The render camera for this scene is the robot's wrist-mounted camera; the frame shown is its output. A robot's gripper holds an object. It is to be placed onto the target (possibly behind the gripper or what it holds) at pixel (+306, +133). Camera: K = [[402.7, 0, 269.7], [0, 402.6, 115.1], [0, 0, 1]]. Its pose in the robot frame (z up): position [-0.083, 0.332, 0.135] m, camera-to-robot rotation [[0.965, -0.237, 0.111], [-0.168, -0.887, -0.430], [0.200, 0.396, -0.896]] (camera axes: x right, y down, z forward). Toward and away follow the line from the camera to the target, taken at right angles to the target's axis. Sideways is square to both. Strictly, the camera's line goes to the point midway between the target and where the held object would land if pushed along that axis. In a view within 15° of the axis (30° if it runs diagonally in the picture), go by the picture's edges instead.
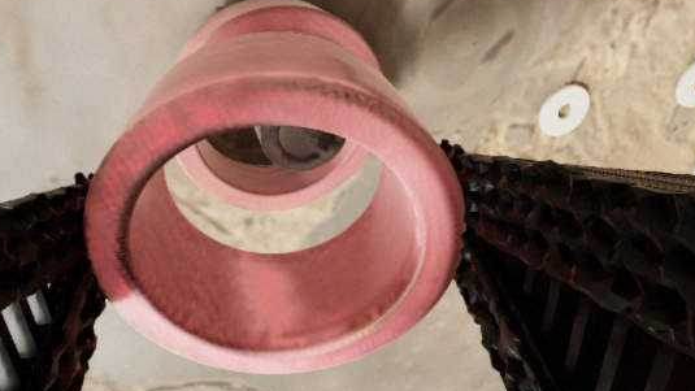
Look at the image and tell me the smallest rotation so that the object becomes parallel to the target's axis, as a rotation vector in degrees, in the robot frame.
[0, 11, 0]
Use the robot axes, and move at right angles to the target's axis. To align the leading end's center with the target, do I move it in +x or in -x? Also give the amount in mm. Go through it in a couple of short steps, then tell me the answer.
Move right ≈ 12.8 mm, along [0.96, 0.26, 0.00]
Move away from the camera ≈ 7.9 mm, along [0.26, -0.96, 0.00]
x: 12.8 × 0.96 + 7.9 × 0.26 = 14.3 mm
Answer: +x, 14.3 mm
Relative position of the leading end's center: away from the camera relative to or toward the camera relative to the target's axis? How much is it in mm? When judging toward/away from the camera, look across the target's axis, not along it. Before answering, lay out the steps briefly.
Leading end at x=273, y=170, target at x=306, y=133
Gap along the axis ≈ 21.5 mm
Pushed straight on, it lands at x=258, y=132
Its miss has a component of 22.8 px toward the camera
Scale that way ≈ 2.9 px/mm
Offset = 22.8 / 2.9 = 7.9 mm
Answer: toward, 7.9 mm
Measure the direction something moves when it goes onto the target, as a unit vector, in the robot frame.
[0.00, 0.00, -1.00]
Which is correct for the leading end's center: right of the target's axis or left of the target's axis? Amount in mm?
left, 12.8 mm
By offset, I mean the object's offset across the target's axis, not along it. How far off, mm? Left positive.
12.8 mm
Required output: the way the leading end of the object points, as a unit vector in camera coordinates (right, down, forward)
[-0.01, -0.43, 0.90]
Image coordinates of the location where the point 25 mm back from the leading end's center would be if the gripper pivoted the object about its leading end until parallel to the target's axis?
x=299, y=237
